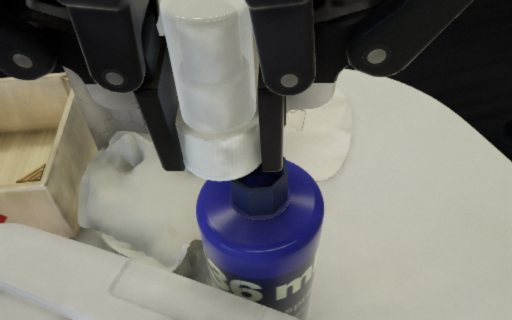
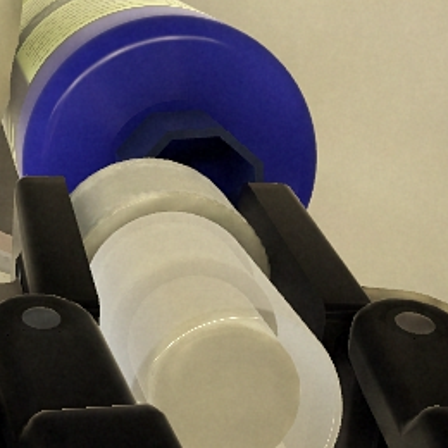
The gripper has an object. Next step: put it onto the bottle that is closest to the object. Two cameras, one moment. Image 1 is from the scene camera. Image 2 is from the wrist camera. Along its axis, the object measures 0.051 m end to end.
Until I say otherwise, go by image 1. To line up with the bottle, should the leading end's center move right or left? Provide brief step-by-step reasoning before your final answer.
Leading end at (224, 149), bottle at (258, 168)
Gap along the axis ≈ 14.7 mm
Pushed straight on, it lands at (227, 178)
Its miss has a component of 31.5 px left
Scale that way ≈ 2.8 px/mm
Offset = 31.5 / 2.8 = 11.2 mm
Final answer: right
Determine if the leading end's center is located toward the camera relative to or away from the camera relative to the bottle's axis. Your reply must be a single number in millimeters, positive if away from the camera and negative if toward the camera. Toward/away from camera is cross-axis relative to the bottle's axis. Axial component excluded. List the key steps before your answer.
Image 1: leading end at (224, 149), bottle at (258, 168)
Image 2: leading end at (144, 253), bottle at (198, 194)
Let g be the gap along the axis, d the offset away from image 1's camera, and s the offset to the right in image 1
s ≈ -11.2 mm
In image 1 it looks 6.7 mm out along the axis: 0.67 g + 0.74 d + 0.04 s = 6.7
In image 2 it looks 1.3 mm out along the axis: 0.34 g - 0.75 d + 0.57 s = 1.3
Solving: g = 14.6 mm, d = -3.6 mm
Final answer: -3.6
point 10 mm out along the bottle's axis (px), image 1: (257, 148)
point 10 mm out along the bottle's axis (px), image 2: (214, 212)
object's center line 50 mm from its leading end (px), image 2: (235, 411)
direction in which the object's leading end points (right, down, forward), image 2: [-0.05, -0.13, 0.99]
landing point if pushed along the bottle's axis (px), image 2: (127, 224)
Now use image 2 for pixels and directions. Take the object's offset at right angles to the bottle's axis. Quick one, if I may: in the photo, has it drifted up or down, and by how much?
Down, 4.5 mm
